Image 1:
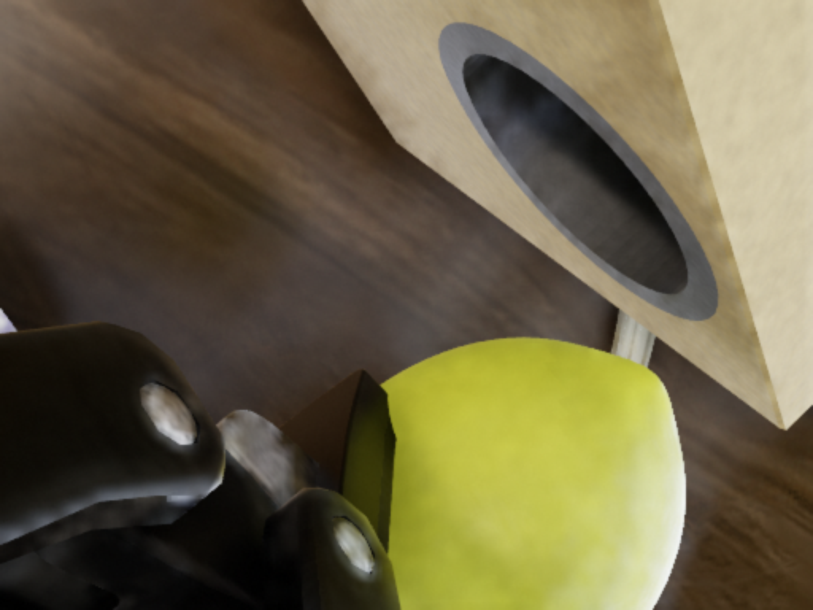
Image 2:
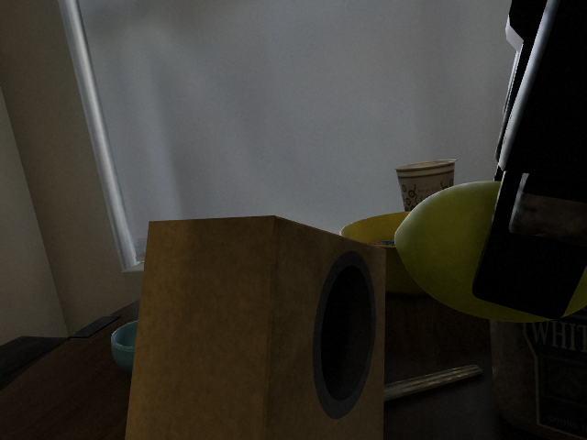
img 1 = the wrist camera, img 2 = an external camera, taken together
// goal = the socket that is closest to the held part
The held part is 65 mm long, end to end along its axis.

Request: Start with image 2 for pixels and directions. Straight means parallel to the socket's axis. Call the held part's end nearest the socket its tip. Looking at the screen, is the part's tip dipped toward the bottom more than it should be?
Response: No

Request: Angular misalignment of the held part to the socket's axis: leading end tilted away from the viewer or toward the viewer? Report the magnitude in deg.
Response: Toward, 7°

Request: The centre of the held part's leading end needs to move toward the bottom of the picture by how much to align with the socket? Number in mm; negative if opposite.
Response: 35.0

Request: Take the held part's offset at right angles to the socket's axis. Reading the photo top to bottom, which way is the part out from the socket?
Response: Toward the top
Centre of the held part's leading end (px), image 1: (658, 377)
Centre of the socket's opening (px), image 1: (569, 179)
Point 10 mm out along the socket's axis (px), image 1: (522, 221)
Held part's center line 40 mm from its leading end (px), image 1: (427, 568)
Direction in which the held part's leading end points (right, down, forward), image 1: [0.74, -0.66, -0.13]
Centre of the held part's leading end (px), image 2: (394, 236)
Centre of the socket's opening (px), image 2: (349, 330)
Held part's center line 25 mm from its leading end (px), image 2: (469, 247)
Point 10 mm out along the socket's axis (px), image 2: (376, 334)
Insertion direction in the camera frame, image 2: [-0.86, 0.03, 0.51]
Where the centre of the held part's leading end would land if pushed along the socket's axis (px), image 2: (353, 236)
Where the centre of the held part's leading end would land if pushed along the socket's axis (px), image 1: (745, 294)
